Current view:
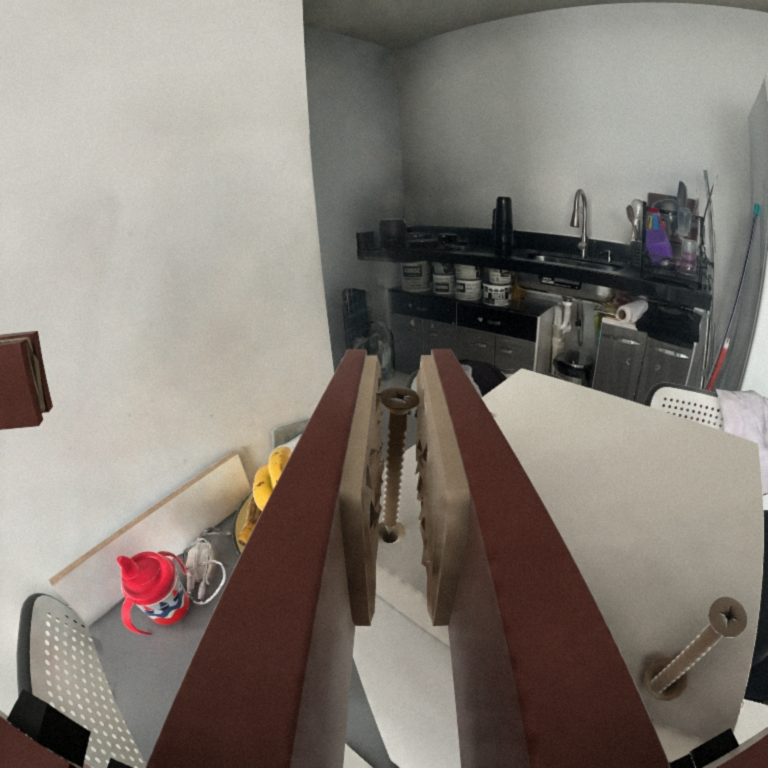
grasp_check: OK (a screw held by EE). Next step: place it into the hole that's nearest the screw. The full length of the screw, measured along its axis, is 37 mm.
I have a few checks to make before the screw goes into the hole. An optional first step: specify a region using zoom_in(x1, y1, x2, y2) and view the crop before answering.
zoom_in(290, 410, 470, 590)
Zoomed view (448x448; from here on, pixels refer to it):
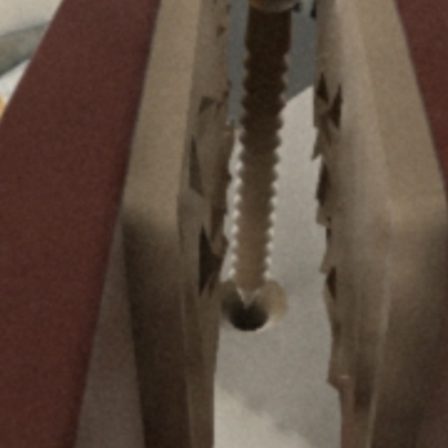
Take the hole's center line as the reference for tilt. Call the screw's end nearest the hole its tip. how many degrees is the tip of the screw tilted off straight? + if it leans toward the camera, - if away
-2°
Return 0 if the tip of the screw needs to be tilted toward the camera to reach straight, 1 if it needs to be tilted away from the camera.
0
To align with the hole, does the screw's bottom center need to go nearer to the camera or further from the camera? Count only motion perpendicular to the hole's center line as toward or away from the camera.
Further
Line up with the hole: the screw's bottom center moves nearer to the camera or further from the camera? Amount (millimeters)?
2 mm further
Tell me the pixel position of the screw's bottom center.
(246, 309)
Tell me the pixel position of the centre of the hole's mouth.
(247, 303)
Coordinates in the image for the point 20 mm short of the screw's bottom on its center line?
(259, 147)
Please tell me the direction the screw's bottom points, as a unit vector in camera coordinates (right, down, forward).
[-0.04, 0.88, 0.46]
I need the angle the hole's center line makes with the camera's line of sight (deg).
42
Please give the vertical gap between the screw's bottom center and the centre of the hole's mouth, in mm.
1
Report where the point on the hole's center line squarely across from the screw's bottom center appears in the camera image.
(246, 295)
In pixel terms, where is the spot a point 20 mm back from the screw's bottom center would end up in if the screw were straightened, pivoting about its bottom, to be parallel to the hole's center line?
(232, 143)
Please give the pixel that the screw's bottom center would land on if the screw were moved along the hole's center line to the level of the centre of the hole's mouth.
(247, 317)
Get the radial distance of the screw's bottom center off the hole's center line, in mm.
2
